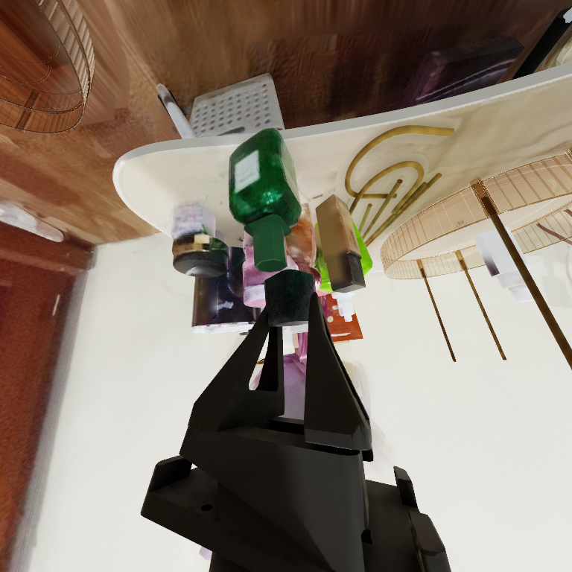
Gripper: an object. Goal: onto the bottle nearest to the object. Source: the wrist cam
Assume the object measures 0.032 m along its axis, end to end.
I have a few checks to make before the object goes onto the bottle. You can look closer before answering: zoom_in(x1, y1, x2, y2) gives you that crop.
zoom_in(210, 230, 330, 350)
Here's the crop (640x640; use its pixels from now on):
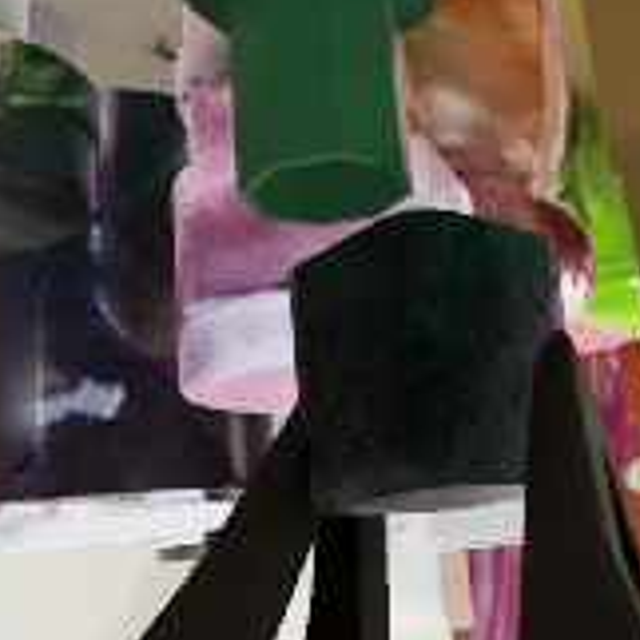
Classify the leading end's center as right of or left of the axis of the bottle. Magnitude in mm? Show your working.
Leading end at [421, 261], bottle at [328, 193]
Gap along the axis ≈ 9.4 mm
Pushed straight on, it lands at [414, 197]
Its miss has a component of 85.2 px right
Scale that way ≈ 7.32 px/mm
Offset = 85.2 / 7.32 = 11.6 mm
Answer: 11.6 mm right
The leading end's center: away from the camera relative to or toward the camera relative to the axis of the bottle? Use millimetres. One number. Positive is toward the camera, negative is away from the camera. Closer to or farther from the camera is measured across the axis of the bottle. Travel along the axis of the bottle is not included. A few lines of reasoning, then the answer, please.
Leading end at [421, 261], bottle at [328, 193]
Gap along the axis ≈ 9.4 mm
Pushed straight on, it lands at [414, 197]
Its miss has a component of 12.5 px away from the camera
Scale that way ≈ 2.92 px/mm
Offset = 12.5 / 2.92 = 4.3 mm
Answer: -4.3
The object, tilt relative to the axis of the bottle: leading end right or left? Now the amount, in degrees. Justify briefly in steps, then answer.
Leading end at [421, 261]
30 mm back along its center line: [443, 484]
If it were straight, that would be at [446, 484]
The difference has a component of 3.5 px left
At about 7.92 px/mm, that's 3.5 / 7.92 = 0.4 mm
Its back end leans asin(0.4 / 30) = 1° that way, so its leading end points right
Answer: 1° right
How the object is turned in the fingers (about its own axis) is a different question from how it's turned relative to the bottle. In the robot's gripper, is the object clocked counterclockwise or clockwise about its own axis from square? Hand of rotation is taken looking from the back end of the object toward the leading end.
counterclockwise
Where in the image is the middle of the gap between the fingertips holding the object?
[452, 364]
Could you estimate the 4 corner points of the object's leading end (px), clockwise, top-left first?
[270, 279], [414, 199], [575, 243], [425, 306]
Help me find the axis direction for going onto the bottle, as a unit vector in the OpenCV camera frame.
[-0.10, -0.95, 0.29]
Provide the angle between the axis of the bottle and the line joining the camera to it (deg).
66
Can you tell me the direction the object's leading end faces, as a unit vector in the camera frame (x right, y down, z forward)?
[-0.09, -0.95, 0.30]
